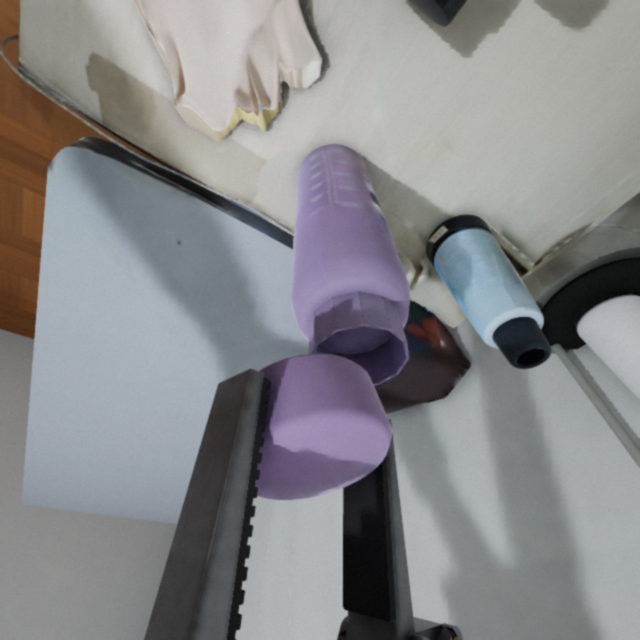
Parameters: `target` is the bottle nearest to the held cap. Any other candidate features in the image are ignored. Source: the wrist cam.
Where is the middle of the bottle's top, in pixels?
(359, 359)
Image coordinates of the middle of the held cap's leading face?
(303, 401)
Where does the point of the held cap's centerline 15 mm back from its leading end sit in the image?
(311, 435)
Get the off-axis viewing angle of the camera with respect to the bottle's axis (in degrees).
51
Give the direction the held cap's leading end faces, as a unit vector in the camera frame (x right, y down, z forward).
[-0.22, -0.64, 0.73]
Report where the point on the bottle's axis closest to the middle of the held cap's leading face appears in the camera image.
(367, 415)
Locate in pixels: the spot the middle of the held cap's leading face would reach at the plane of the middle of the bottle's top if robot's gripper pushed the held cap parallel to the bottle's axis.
(304, 343)
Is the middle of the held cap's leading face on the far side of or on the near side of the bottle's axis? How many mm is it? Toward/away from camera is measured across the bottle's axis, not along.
14.7 mm to the near side
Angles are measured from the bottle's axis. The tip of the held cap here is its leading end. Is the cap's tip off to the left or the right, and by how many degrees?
The left, 11°
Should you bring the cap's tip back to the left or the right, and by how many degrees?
The right, 11°
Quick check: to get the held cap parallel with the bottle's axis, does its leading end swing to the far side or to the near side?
near side
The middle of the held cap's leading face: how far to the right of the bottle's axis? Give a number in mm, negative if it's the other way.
-25.8
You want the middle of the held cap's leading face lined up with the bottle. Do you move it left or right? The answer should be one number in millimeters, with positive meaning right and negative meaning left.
25.8
